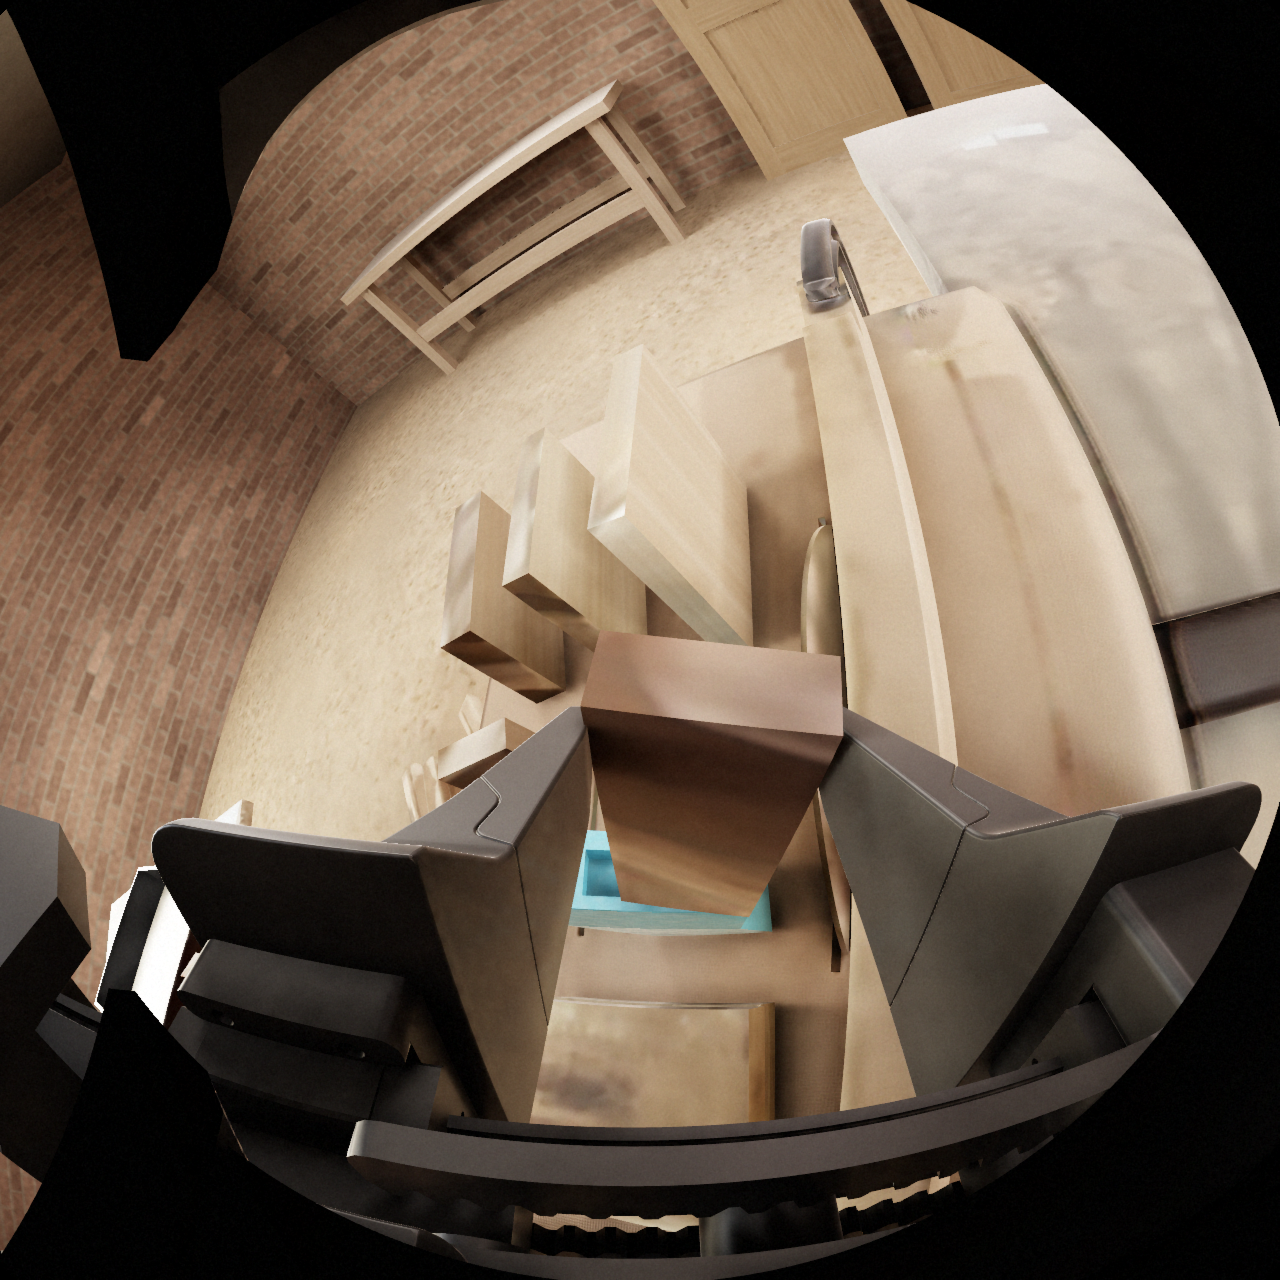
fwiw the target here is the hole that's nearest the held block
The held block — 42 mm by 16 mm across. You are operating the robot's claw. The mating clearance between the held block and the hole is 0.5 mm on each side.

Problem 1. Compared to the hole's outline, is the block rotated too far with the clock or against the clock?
with
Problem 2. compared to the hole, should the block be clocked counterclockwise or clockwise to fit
counterclockwise
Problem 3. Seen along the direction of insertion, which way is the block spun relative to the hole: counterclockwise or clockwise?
It's spun clockwise.
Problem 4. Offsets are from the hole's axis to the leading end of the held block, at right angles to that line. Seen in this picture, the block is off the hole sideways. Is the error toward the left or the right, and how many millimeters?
Toward the right, 14 mm
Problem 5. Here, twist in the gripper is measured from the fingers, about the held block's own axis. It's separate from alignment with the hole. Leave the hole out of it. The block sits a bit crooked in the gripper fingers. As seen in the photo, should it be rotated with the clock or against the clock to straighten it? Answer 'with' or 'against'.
against
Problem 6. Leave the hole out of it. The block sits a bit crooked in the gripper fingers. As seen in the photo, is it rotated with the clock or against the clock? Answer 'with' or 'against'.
with
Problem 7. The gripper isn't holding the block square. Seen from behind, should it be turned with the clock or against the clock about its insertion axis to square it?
It should be turned against the clock.
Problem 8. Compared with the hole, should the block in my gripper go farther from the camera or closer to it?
It should go farther from the camera.
